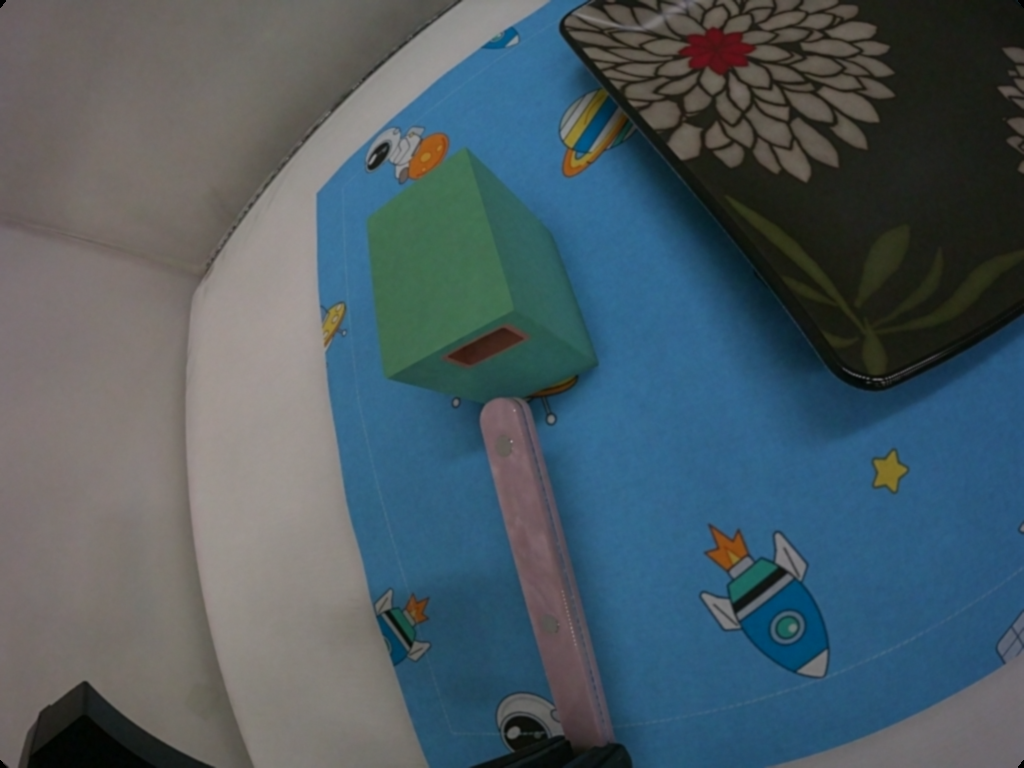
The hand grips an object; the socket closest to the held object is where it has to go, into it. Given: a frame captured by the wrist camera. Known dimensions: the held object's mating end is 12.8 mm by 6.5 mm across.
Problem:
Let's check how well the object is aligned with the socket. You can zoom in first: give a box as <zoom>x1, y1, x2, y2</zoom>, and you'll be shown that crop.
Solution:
<zoom>350, 270, 610, 530</zoom>
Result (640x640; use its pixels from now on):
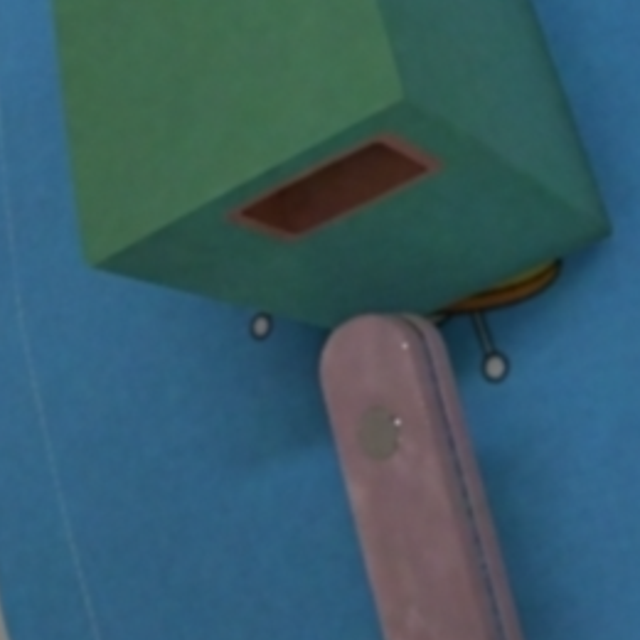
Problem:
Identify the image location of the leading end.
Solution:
(370, 318)
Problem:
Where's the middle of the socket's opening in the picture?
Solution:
(334, 191)
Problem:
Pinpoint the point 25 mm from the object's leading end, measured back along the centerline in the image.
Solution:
(431, 556)
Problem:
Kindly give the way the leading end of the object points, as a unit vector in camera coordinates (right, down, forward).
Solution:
[-0.25, -0.94, 0.23]
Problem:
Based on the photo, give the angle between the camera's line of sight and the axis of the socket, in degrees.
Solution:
65.3 degrees
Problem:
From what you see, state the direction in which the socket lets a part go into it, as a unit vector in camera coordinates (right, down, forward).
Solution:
[-0.24, -0.91, 0.33]
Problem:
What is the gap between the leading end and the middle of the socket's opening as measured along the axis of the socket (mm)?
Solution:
12.3 mm
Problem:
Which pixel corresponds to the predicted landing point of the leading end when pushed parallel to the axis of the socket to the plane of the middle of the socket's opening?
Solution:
(343, 211)
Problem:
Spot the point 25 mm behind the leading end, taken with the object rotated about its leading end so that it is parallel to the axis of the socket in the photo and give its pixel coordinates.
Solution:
(431, 556)
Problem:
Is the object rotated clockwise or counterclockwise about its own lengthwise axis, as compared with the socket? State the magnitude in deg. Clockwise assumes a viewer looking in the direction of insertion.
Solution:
counterclockwise, 13.1 degrees
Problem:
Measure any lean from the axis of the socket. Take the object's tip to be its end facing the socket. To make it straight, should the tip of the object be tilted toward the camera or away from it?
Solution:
The tip should be tilted 6.0° away from the camera.
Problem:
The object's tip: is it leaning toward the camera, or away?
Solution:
toward
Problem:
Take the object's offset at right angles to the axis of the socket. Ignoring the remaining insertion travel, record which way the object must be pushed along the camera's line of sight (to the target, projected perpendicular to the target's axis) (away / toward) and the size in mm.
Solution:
Toward, 5.5 mm
